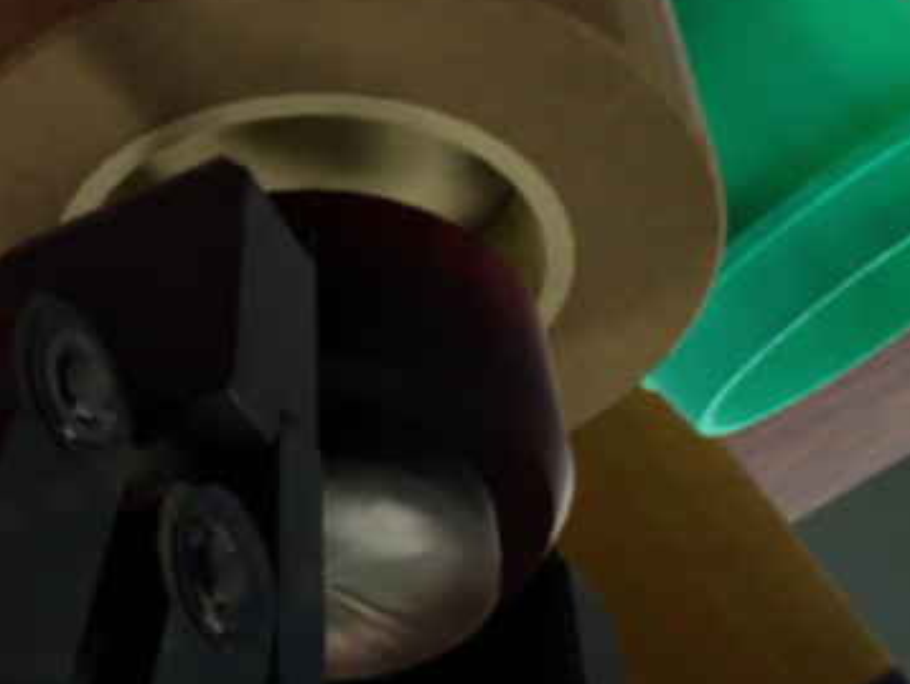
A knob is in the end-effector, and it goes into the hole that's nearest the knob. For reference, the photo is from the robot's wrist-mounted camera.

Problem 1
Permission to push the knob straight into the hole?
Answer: No. Swing the knob's back end 3° right and 6° to the far side, pivoting on its leading end. Then guide it straight in.

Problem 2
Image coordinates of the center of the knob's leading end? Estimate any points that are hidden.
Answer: (318, 352)

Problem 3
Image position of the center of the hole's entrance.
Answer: (310, 277)

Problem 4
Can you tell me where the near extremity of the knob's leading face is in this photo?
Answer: (313, 187)

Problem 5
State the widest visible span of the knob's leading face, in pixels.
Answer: 449 px

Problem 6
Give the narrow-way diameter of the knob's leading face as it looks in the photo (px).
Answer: 303 px

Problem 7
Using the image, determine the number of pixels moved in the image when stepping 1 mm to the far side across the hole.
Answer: 9.4

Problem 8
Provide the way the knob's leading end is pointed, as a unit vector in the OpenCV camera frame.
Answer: [0.10, -0.62, 0.77]

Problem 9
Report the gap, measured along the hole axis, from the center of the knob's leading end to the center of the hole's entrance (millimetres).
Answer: 6.0 mm

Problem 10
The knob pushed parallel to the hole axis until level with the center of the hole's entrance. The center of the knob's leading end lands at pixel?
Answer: (315, 279)

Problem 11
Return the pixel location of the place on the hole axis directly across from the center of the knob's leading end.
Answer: (313, 351)
